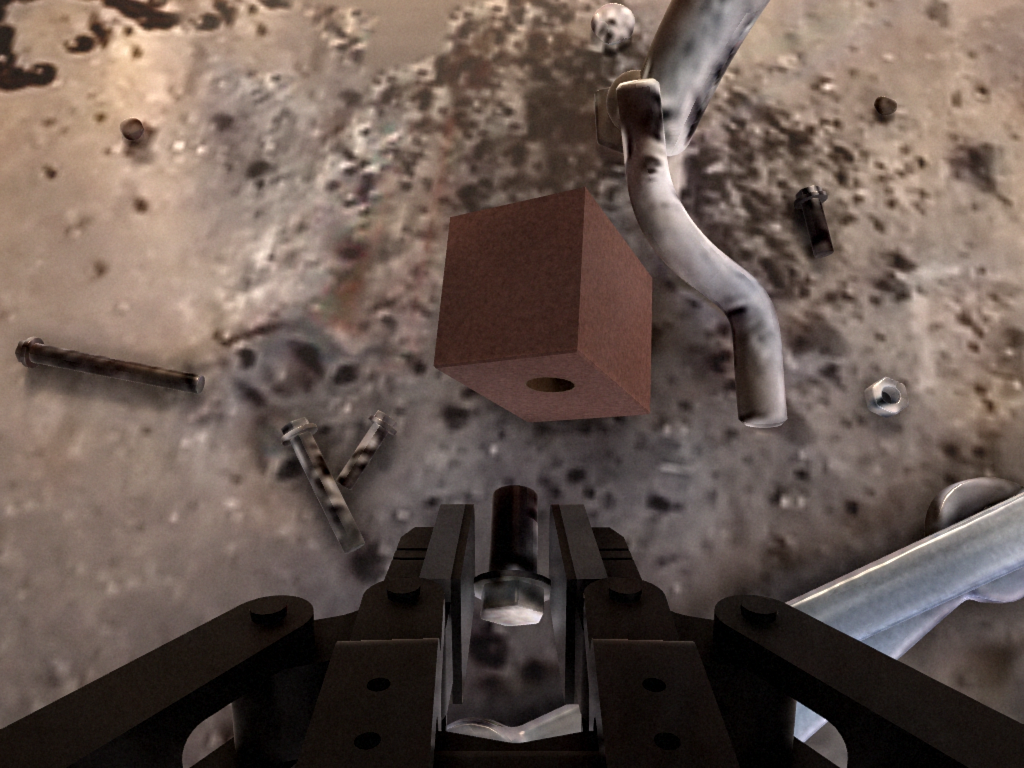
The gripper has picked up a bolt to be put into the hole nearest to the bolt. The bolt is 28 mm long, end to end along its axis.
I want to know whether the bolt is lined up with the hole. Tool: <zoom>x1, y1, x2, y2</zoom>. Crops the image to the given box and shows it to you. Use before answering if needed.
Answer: <zoom>380, 290, 790, 700</zoom>
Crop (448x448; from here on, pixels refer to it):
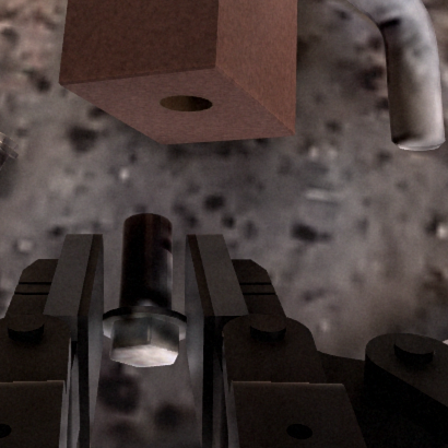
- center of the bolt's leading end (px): (147, 223)
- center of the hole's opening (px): (185, 103)
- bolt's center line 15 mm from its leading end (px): (144, 292)
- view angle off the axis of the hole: 71.9 degrees
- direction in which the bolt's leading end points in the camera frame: [0.05, -0.80, 0.59]
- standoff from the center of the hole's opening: 27 mm
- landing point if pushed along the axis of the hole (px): (156, 98)
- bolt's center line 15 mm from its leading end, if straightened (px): (142, 298)
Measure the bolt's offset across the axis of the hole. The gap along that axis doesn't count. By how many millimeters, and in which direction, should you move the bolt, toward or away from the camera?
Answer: 2 mm away from the camera
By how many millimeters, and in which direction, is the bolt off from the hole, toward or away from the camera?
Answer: 2 mm toward the camera
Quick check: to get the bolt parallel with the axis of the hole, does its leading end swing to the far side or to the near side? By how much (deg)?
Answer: near side, 18.3 degrees
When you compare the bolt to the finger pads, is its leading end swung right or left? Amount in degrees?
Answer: right, 2.9 degrees
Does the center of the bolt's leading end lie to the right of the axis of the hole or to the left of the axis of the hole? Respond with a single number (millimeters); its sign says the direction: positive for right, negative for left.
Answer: -6
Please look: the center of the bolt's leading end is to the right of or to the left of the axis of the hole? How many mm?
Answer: left, 6 mm
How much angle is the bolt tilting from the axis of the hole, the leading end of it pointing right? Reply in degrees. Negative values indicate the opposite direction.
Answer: -1.5
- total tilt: 18.3 degrees
